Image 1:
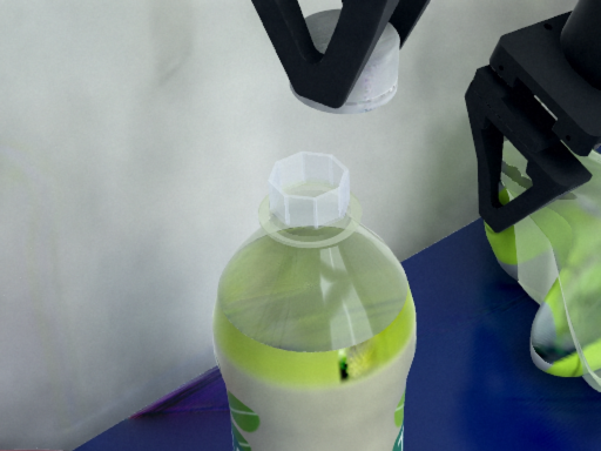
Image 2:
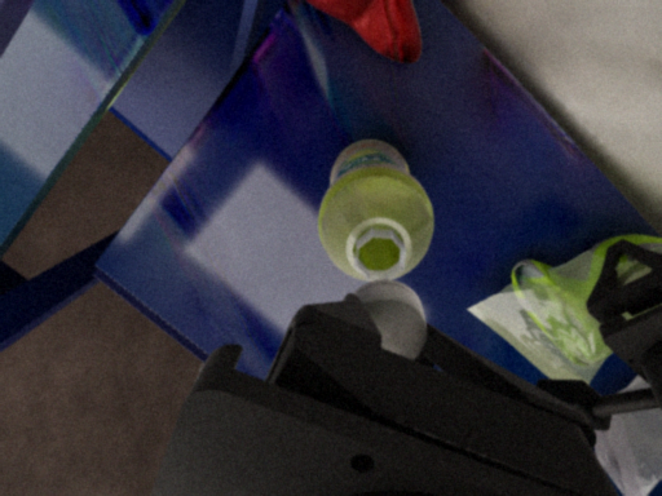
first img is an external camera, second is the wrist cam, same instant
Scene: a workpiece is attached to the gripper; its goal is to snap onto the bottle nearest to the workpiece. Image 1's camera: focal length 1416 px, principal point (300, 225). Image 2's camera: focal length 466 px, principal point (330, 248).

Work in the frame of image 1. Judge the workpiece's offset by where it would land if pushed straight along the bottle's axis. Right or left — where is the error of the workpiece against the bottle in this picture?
Right
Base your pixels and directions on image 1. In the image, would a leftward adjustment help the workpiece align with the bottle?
Yes
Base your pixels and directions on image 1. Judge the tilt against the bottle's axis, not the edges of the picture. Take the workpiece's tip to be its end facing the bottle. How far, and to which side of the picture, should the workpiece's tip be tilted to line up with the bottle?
4° to the right
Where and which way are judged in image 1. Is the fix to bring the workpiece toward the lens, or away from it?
Away from the lens, 1.2 mm.
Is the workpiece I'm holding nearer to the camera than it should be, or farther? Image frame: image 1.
It's nearer than it should be.
